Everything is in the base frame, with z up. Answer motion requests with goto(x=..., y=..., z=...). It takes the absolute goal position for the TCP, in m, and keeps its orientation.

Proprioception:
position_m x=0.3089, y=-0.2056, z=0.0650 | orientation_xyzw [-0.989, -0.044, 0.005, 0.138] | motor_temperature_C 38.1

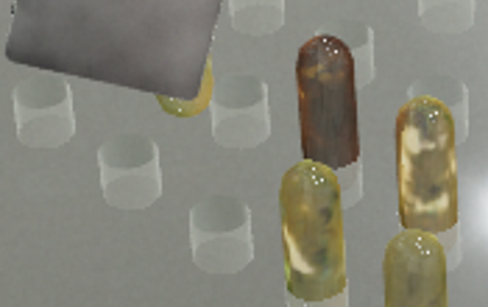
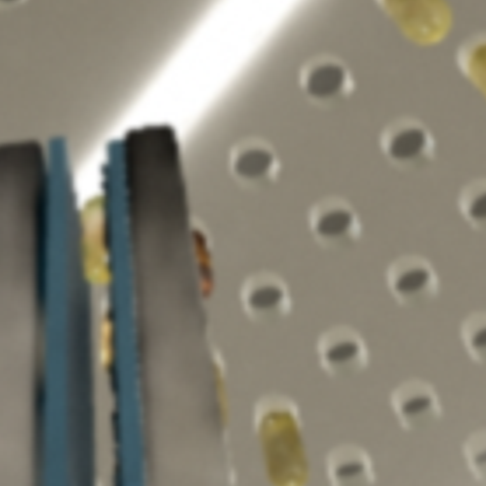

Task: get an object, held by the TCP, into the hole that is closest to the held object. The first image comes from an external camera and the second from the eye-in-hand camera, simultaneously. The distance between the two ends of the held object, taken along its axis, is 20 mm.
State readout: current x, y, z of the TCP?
x=0.3089, y=-0.2056, z=0.0650
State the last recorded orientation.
[-0.989, -0.044, 0.005, 0.138]
